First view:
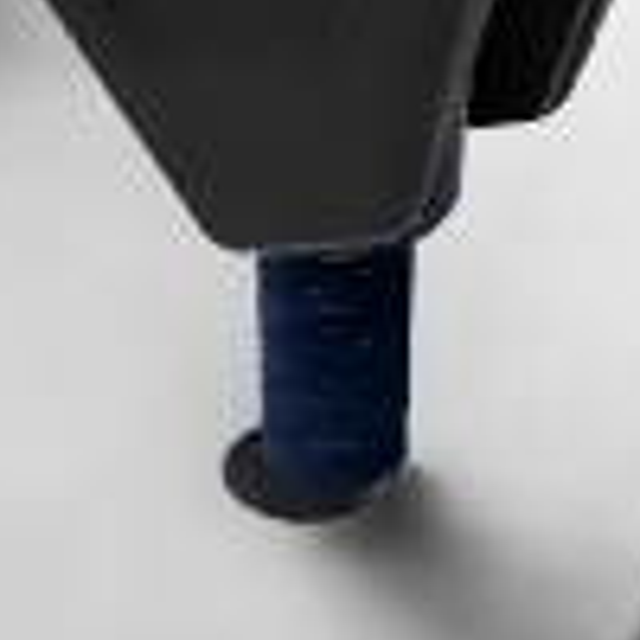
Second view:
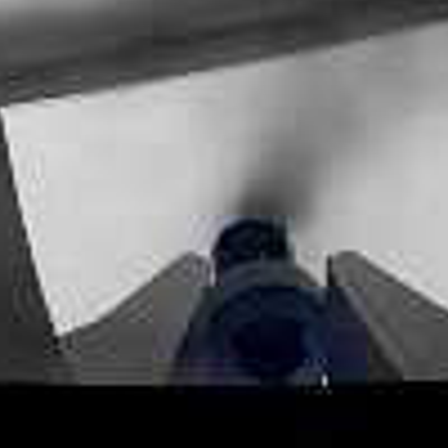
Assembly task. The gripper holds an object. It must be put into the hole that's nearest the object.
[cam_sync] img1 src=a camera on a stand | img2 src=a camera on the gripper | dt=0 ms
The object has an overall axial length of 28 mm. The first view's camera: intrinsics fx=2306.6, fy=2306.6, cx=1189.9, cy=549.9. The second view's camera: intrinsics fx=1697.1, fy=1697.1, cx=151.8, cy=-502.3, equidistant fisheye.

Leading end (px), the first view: [335, 447]
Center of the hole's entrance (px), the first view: [305, 467]
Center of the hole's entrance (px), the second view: [254, 258]
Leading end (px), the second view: [249, 252]
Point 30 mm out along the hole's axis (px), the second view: [271, 370]
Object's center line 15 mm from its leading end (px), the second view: [259, 299]
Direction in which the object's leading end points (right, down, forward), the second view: [-0.02, 0.11, 0.99]
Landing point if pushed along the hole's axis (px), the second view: [248, 246]
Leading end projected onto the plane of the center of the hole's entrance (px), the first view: [335, 470]

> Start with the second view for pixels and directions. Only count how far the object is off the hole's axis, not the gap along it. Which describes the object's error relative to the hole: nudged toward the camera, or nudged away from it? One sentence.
It's nudged toward the camera.

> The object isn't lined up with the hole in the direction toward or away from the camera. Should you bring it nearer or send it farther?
Farther

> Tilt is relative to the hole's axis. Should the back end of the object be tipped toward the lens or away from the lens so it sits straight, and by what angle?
Away from the lens, 2°

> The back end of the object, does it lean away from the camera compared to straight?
No

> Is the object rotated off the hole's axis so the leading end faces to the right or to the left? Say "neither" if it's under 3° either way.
neither
